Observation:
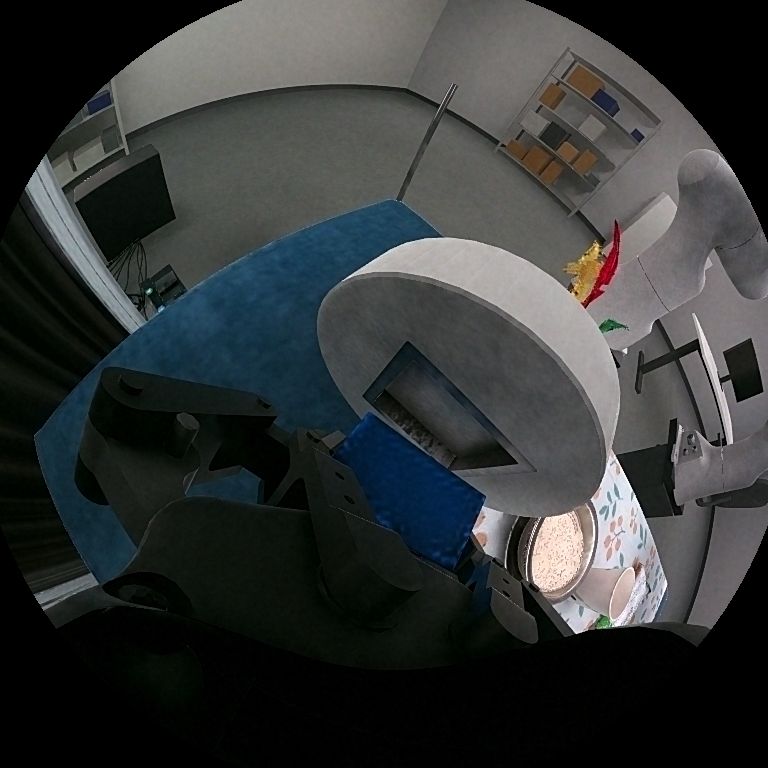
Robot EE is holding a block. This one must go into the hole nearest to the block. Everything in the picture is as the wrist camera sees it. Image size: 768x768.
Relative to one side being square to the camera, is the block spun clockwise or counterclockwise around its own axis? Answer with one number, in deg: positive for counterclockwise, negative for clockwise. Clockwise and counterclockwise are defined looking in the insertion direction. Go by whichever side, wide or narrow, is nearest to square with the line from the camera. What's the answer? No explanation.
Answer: -12
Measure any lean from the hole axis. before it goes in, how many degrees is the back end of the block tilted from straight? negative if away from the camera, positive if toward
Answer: +10°
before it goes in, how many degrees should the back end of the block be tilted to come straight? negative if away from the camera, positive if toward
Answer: -10°
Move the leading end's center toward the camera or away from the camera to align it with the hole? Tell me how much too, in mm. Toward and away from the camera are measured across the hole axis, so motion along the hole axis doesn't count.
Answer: 9.9 mm toward
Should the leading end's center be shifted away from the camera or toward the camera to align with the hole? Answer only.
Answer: toward
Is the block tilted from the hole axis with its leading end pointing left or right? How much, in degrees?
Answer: 6 degrees left
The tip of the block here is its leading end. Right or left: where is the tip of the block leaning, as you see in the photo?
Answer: left
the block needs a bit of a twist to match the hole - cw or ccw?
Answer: cw
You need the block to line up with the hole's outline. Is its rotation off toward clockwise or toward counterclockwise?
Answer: It's off toward counterclockwise.
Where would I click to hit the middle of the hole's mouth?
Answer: (435, 428)
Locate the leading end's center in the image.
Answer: (402, 474)
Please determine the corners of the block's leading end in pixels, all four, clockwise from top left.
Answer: (369, 410), (487, 496), (423, 514), (340, 455)
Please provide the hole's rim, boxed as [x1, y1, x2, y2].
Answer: [372, 359, 519, 471]
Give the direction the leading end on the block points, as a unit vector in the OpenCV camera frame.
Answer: [0.51, -0.62, 0.60]
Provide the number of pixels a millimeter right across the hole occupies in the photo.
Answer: 2.0
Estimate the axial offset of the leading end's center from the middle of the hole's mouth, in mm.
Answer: 27.0
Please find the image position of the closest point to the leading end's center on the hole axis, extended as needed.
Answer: (403, 469)
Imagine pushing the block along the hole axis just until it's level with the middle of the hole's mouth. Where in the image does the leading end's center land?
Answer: (432, 436)
